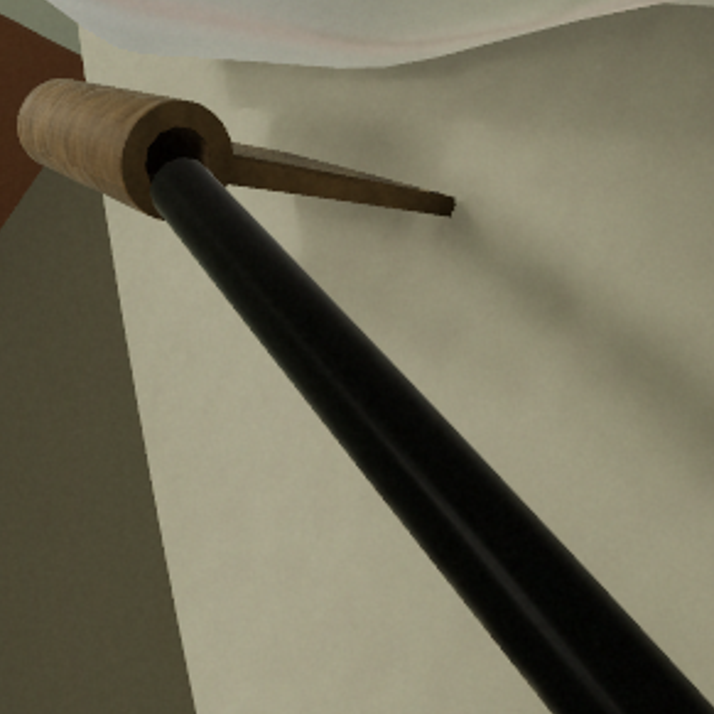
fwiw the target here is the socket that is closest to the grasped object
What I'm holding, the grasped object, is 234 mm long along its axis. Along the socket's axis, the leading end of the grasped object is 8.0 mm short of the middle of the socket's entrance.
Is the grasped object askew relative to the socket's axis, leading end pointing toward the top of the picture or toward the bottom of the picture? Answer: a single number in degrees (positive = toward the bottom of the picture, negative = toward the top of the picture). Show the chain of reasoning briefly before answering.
Leading end at (181, 187)
50 mm back along its center line: (341, 373)
If it were straight, that would be at (384, 267)
The difference has a component of 115.1 px toward the bottom of the picture
At about 10.45 px/mm, that's 115.1 / 10.45 = 11.0 mm
Its back end leans asin(11.0 / 50) = 13° that way, so its leading end points toward the top of the picture
Answer: -13
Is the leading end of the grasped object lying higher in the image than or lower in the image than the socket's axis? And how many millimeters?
Lower, 3.3 mm
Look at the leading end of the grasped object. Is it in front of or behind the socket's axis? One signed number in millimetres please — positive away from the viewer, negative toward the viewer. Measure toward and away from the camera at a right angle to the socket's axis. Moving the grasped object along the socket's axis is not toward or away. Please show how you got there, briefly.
Leading end at (181, 187), socket at (178, 161)
Gap along the axis ≈ 8.0 mm
Pushed straight in, it lands at (159, 179)
Its miss has a component of 11.7 px toward the viewer
Scale that way ≈ 6.46 px/mm
Offset = 11.7 / 6.46 = 1.8 mm
Answer: -1.8
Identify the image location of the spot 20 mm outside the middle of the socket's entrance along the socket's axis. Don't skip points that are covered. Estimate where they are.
(238, 181)
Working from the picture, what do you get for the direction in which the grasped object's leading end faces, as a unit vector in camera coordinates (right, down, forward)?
[-0.38, -0.46, 0.80]
